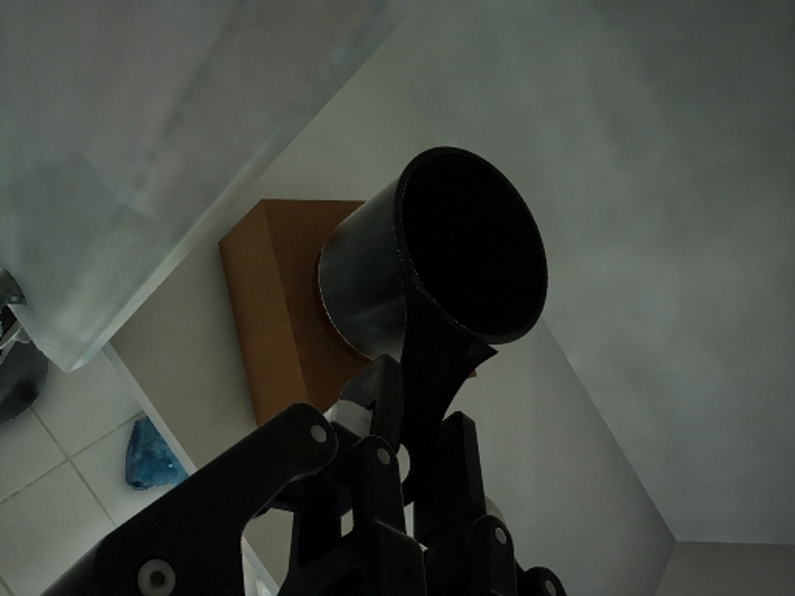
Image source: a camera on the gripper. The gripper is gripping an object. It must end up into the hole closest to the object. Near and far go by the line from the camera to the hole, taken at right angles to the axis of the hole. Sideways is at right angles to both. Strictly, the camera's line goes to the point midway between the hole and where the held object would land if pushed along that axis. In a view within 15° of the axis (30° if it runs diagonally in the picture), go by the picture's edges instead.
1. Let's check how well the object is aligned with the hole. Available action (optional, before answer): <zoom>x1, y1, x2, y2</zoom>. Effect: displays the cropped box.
<zoom>150, 120, 540, 510</zoom>
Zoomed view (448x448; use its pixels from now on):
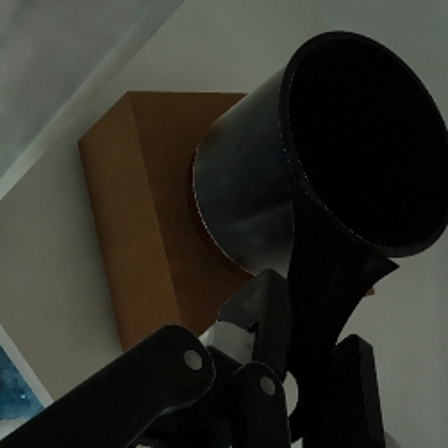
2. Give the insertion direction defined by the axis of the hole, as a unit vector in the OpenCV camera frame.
[-0.59, 0.29, 0.75]
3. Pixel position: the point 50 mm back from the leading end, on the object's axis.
[355, 150]
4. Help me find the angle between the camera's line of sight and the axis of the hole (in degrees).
40°
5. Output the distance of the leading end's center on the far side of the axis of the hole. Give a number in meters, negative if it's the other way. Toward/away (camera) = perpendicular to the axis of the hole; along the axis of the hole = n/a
-0.0157
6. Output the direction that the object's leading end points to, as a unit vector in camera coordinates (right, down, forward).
[-0.59, 0.28, 0.75]
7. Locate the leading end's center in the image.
[269, 194]
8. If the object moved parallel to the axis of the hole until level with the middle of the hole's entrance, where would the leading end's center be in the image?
[234, 212]
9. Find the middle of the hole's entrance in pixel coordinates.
[261, 201]
